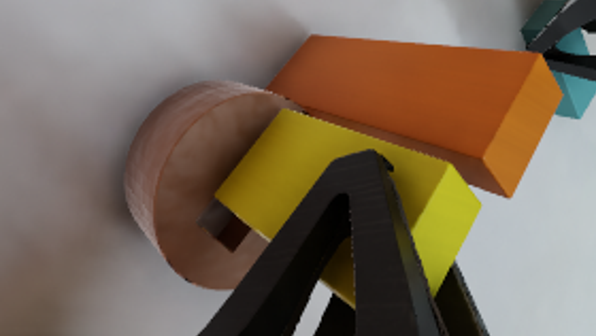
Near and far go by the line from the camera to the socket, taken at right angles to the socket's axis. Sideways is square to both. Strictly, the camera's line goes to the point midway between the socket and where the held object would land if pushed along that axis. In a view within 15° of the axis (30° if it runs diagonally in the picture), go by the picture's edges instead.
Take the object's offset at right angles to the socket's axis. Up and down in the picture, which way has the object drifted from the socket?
Up
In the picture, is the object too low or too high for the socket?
It's too high in the picture.
